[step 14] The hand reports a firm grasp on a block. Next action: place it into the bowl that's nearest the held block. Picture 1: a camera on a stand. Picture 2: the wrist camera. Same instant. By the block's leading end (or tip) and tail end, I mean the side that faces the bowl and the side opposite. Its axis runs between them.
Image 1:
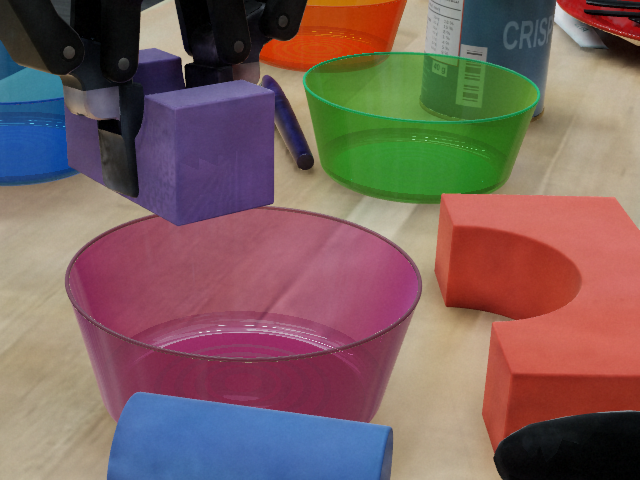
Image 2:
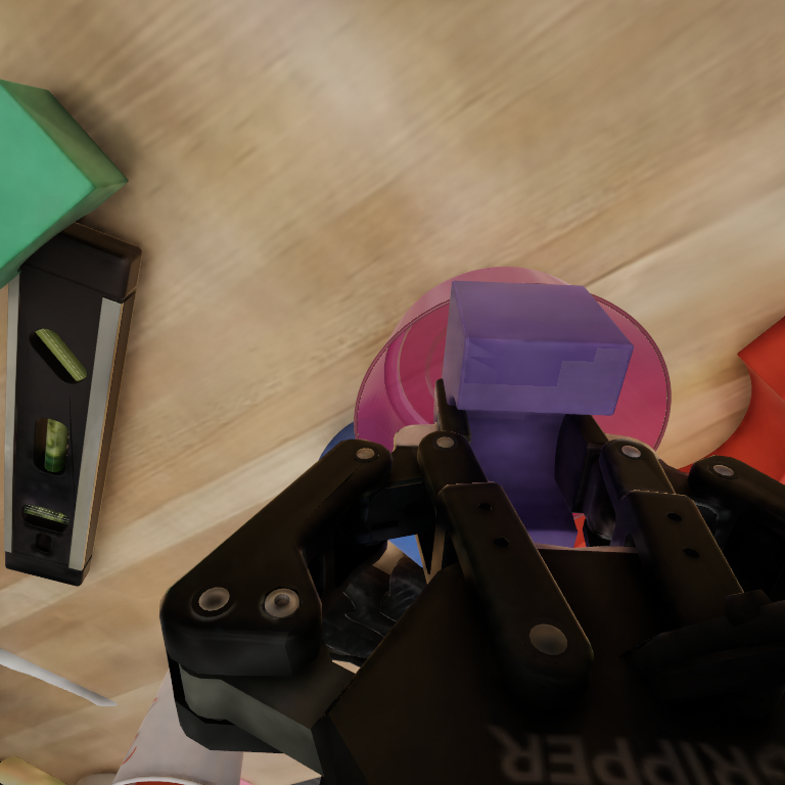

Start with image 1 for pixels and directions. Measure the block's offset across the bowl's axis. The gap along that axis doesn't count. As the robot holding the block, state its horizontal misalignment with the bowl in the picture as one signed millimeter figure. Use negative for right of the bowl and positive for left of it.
+26.6 mm
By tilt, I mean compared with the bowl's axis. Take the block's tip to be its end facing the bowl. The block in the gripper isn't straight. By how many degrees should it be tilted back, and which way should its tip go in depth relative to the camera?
3°, tip away from the camera
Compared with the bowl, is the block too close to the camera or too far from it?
Too far
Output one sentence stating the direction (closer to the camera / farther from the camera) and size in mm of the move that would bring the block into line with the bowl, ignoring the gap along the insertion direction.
Move it 19.8 mm closer to the camera.
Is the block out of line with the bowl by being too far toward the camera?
No
